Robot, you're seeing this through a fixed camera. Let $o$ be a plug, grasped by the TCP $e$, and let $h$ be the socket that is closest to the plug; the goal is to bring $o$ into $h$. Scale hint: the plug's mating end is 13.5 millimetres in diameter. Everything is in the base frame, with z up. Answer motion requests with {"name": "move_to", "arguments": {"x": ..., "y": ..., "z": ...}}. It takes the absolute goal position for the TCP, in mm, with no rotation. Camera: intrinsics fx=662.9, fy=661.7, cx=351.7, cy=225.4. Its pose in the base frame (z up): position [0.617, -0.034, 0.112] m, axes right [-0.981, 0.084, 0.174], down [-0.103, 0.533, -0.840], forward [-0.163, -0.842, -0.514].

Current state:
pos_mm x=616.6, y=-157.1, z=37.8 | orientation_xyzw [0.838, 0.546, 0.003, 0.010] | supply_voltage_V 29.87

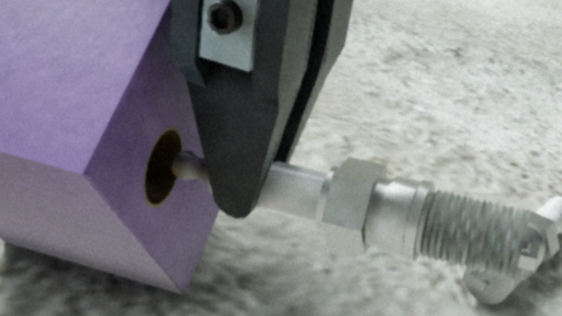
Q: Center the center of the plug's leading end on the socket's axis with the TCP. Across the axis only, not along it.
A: {"name": "move_to", "arguments": {"x": 617.8, "y": -153.3, "z": 38.2}}
